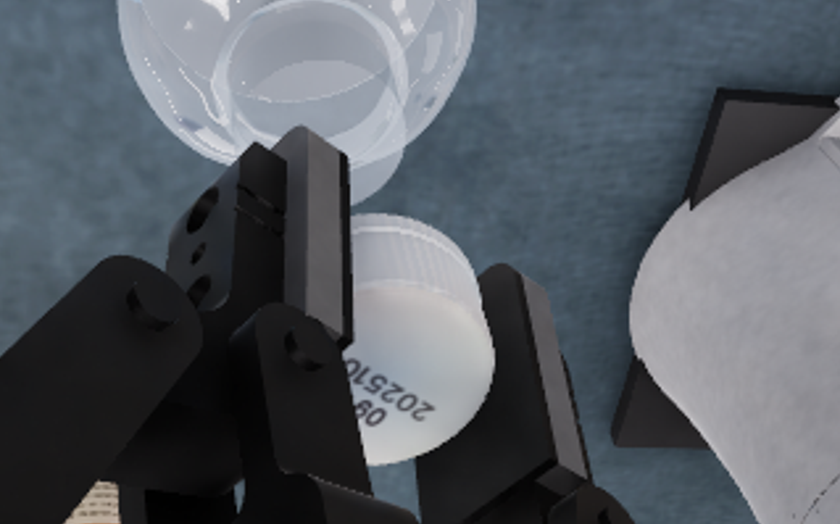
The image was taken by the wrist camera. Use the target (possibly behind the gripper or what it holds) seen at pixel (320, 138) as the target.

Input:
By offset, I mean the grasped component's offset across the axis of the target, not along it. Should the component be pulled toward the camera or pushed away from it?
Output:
pulled
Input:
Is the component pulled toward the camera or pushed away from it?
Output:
pushed
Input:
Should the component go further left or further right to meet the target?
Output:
left
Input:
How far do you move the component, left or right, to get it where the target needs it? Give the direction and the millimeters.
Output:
1.9 mm left
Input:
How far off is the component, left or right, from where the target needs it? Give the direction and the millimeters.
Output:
1.9 mm right
